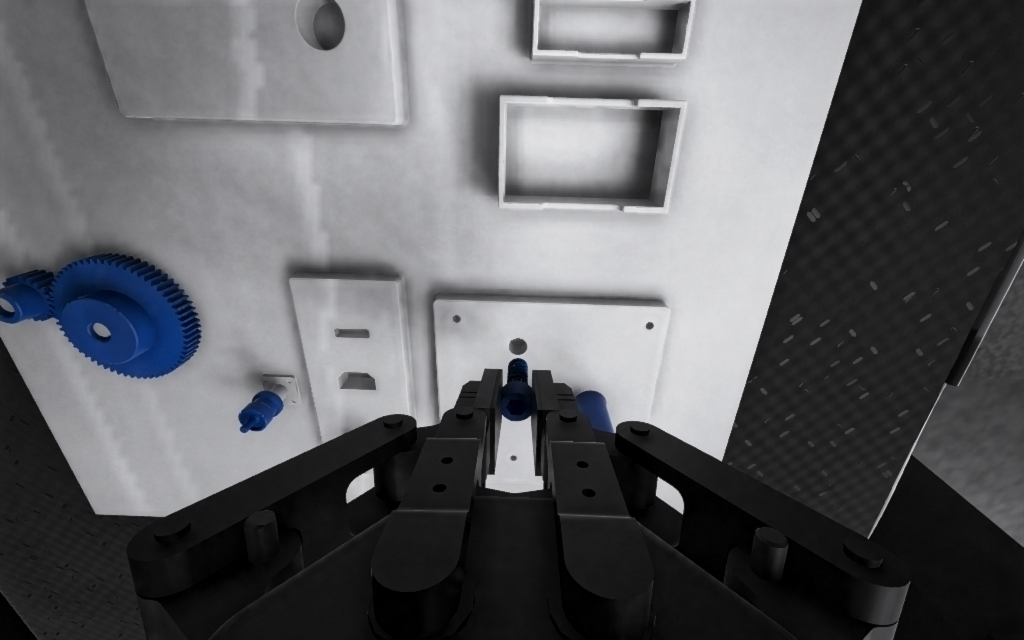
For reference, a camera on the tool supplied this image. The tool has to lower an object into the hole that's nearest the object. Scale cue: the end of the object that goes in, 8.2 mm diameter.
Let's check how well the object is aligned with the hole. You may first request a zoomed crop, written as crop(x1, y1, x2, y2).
crop(440, 310, 580, 450)
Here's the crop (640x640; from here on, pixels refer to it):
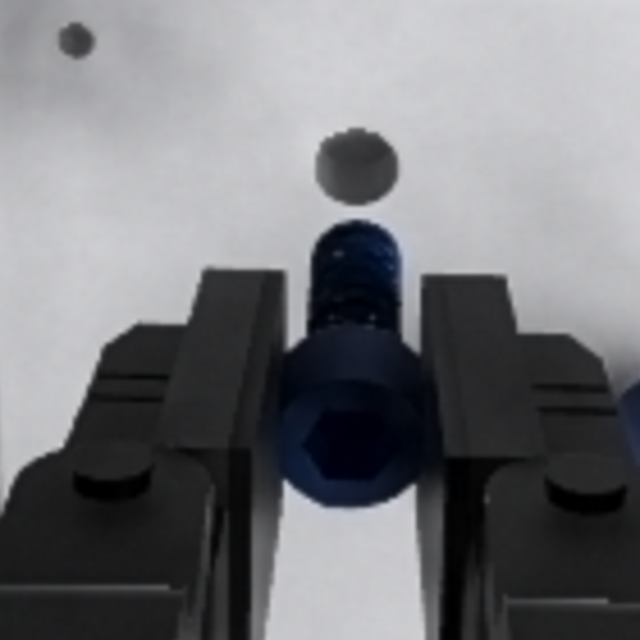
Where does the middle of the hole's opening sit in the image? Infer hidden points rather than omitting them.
(356, 168)
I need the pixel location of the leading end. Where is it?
(356, 256)
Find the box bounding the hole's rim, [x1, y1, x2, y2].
[314, 130, 398, 205]
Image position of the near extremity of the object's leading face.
(356, 217)
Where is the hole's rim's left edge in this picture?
(313, 167)
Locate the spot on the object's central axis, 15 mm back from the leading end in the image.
(353, 350)
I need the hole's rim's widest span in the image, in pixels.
84
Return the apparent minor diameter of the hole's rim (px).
74
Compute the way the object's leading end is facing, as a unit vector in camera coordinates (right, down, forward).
[0.03, -0.43, 0.90]
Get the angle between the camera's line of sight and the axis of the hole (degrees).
28
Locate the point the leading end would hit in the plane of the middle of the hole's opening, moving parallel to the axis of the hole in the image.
(358, 130)
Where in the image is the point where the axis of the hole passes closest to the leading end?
(353, 298)
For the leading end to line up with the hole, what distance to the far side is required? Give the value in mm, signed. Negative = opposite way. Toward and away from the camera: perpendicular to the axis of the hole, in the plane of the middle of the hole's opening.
4.4
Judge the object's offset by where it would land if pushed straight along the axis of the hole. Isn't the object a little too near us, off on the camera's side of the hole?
Yes
